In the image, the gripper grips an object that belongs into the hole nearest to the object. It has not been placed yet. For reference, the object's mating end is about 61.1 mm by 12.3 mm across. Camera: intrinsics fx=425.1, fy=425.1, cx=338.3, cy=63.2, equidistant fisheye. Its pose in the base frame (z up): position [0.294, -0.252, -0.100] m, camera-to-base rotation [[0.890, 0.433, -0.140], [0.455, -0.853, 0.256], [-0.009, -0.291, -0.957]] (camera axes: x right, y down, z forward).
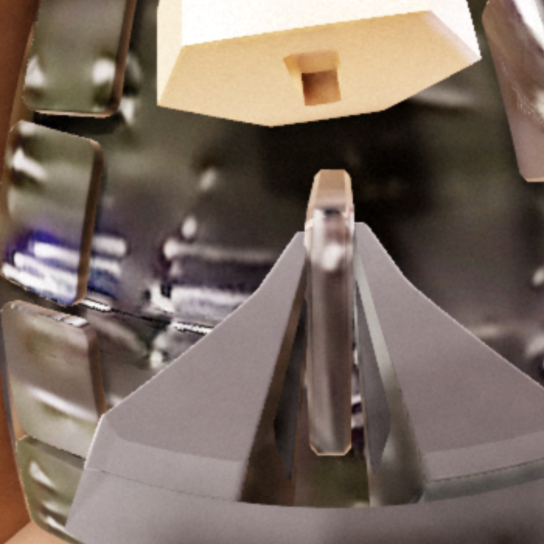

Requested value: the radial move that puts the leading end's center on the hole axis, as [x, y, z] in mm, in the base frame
[0.2, 0.1, 0.4]
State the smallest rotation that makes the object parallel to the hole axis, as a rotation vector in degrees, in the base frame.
[-12, -8, 8]
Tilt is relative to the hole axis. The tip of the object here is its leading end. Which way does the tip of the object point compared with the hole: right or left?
Right
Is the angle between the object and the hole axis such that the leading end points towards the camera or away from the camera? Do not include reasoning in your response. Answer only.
Towards
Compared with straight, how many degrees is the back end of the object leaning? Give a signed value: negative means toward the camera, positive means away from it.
+14°
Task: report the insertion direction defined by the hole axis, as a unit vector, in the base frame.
[-0.58, 0.82, 0.00]
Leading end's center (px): [331, 183]
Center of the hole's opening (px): [318, 84]
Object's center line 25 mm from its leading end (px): [331, 259]
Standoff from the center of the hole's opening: 31 mm
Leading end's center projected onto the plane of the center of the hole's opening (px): [317, 84]
